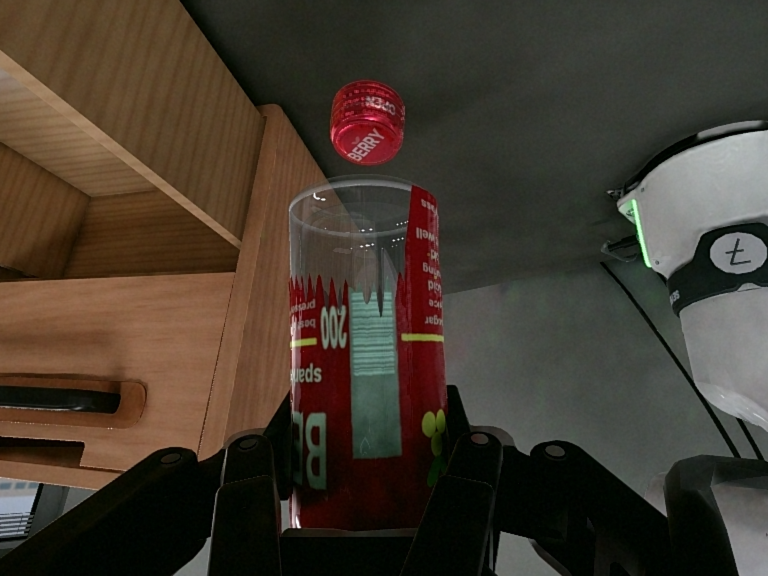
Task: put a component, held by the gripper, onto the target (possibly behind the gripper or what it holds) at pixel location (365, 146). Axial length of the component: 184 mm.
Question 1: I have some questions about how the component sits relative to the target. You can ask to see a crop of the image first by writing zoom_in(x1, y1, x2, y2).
zoom_in(120, 60, 520, 460)
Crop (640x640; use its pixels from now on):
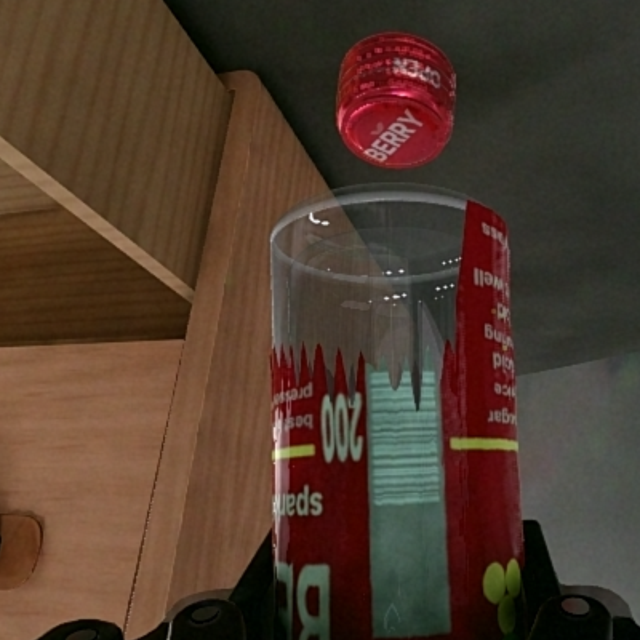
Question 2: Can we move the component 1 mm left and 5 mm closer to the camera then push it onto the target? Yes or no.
No. Tilt the component's rear end 6.4 degrees left and 8.8 degrees closer to the camera, pivoting on its leading end. Then make that move, and guide it straight on.
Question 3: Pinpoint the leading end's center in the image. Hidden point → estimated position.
(388, 227)
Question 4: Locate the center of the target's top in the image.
(393, 138)
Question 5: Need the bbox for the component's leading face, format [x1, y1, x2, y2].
[278, 176, 497, 263]
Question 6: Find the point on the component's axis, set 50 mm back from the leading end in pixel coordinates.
(395, 444)
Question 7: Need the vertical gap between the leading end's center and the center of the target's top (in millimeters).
21 mm
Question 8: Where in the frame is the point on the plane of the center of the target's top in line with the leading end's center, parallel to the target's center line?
(395, 152)
